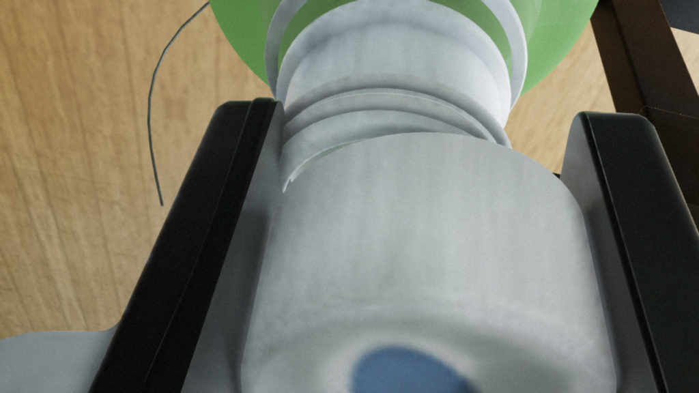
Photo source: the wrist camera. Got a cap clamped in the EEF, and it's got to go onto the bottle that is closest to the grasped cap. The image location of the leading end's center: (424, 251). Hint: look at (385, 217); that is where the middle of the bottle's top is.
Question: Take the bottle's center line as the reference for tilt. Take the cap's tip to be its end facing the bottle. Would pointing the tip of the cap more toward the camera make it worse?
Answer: No

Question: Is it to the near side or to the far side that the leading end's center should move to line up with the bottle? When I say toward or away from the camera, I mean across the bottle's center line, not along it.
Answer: far side

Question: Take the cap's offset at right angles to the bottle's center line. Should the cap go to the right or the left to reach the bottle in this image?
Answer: The left

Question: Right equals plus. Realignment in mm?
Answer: -4.0 mm
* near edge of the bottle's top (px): (386, 125)
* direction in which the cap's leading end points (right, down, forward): [0.09, -0.71, 0.70]
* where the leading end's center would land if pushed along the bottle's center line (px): (424, 206)
